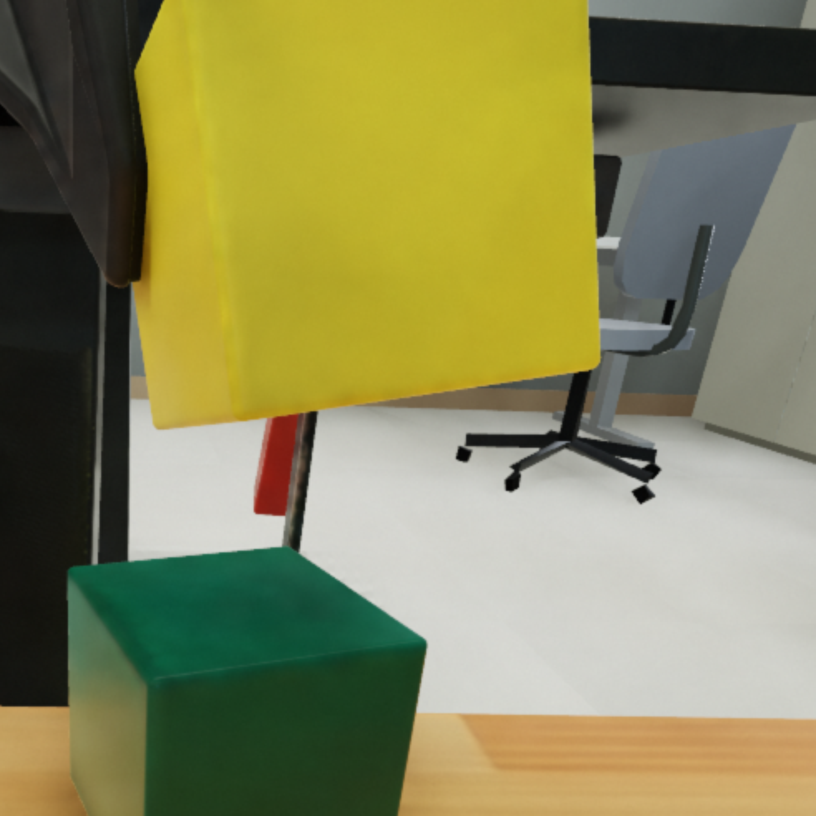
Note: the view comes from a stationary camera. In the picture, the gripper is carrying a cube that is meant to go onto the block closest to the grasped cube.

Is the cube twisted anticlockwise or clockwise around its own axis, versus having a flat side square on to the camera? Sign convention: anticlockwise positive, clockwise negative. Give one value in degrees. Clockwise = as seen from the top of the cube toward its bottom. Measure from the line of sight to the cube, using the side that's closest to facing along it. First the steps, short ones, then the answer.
Across its bottom, its midline runs from (186, 427) to (492, 382)
Square to the camera, that would run from (184, 427) to (520, 379)
So it's rolled about 24° anticlockwise
=> 24
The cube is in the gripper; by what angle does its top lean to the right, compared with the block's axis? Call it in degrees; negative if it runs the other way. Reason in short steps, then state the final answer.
Bottom at (345, 404)
20 mm back along its center line: (321, 164)
If it were straight, that would be at (375, 152)
The difference has a component of 51.3 px to the left
At about 12.29 px/mm, that's 51.3 / 12.29 = 4.2 mm
Its top leans asin(4.2 / 20) = 12° that way, so its bottom points to the right
=> -12
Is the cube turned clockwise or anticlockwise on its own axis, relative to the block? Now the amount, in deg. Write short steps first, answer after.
Across its bottom, its midline runs from (186, 427) to (492, 382)
Matched to the block, that would run from (192, 427) to (480, 384)
So it's rolled about 7° clockwise
=> Clockwise, 7°
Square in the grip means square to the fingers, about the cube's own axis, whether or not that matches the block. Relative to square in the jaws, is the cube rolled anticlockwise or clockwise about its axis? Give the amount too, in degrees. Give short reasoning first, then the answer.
Across its bottom, its midline runs from (186, 427) to (492, 382)
Square in the fingers, that would run from (185, 427) to (494, 382)
So it's rolled about 1° anticlockwise
=> Anticlockwise, 1°
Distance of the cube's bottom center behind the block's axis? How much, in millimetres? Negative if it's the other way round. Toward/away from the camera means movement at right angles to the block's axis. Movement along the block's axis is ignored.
-4.7
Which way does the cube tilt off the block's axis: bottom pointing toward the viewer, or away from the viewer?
Toward
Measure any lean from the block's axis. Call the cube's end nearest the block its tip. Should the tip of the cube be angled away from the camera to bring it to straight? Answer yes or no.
yes
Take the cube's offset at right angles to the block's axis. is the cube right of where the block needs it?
yes
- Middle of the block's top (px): (234, 598)
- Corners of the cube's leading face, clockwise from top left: (152, 431), (413, 392), (606, 367), (237, 422)
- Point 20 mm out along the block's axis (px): (248, 408)
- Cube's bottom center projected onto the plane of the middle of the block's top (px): (318, 625)
